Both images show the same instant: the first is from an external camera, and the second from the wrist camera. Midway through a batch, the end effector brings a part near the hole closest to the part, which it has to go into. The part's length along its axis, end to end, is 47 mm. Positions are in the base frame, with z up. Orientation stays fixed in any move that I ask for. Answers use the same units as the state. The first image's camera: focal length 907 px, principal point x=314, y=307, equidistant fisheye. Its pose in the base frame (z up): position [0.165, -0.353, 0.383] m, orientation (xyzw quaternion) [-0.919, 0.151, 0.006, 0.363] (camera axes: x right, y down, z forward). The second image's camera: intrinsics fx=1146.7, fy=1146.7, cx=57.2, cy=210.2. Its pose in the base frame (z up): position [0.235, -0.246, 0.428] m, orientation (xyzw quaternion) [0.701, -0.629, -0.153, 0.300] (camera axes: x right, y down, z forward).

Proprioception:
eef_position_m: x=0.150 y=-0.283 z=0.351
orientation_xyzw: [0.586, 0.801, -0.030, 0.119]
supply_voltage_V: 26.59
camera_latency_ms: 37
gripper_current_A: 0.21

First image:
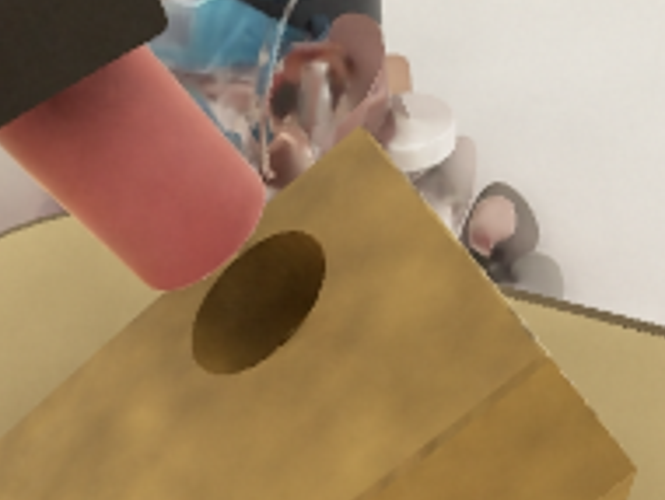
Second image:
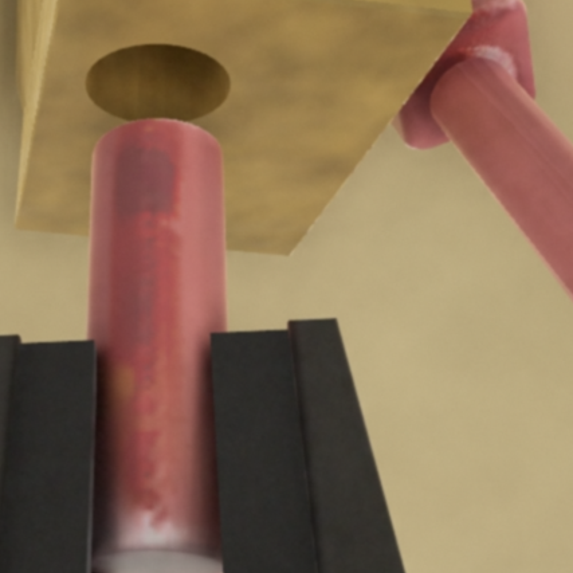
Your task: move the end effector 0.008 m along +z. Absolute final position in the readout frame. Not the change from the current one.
x=0.150 y=-0.283 z=0.359
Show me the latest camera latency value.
37 ms
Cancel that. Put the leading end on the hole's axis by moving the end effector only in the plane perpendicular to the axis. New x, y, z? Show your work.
Now at x=0.150 y=-0.283 z=0.351
Move by x=-0.001 y=0.000 z=-0.001
x: 0.150 - 0.001 = 0.149
y: -0.283 + 0.000 = -0.283
z: 0.351 - 0.001 = 0.350
So: x=0.149 y=-0.283 z=0.350
